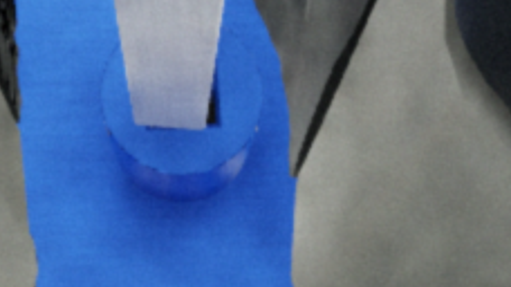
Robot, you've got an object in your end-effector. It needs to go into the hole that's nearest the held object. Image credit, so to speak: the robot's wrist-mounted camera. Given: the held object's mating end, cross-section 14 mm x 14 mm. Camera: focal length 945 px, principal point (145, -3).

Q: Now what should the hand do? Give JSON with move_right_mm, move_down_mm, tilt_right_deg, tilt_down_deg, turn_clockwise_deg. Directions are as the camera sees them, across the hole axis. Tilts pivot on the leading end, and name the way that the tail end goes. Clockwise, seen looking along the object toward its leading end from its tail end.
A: {"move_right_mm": 2.1, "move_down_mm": -5.0, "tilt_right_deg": 0, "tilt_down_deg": 0, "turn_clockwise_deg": -7}
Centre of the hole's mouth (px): (181, 92)
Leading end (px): (172, 93)
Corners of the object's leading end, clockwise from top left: (140, 57), (209, 62), (204, 130), (133, 125)
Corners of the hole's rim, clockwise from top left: (145, 60), (213, 57), (218, 124), (148, 127)
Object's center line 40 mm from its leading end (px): (172, 29)
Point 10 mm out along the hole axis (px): (181, 80)
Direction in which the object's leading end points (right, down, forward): [0.03, 0.35, 0.94]

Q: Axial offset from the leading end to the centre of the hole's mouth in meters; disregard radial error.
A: Unclear when looking along the axis: roughly 0.0130 to 0.0350 m. A look from the side would help.
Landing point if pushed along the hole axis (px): (172, 114)
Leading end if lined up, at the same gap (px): (182, 69)
